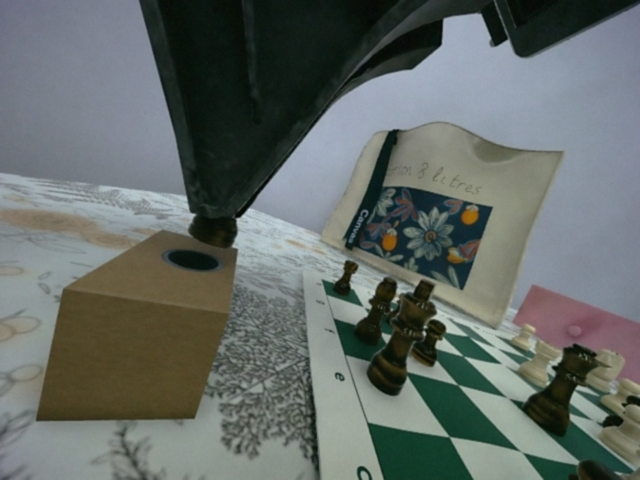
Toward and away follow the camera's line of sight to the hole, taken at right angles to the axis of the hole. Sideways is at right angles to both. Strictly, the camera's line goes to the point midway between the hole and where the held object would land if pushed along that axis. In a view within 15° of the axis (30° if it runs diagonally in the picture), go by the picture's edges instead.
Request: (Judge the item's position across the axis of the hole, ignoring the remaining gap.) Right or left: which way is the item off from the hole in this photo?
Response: It's off to the right.

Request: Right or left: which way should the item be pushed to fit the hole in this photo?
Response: It should be pushed to the left.

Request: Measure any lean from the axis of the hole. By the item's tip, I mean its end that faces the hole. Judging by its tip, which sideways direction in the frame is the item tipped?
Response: Left

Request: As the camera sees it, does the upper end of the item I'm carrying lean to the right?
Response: Yes

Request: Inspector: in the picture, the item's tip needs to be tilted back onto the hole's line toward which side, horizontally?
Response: Right

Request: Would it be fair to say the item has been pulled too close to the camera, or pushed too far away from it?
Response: pulled
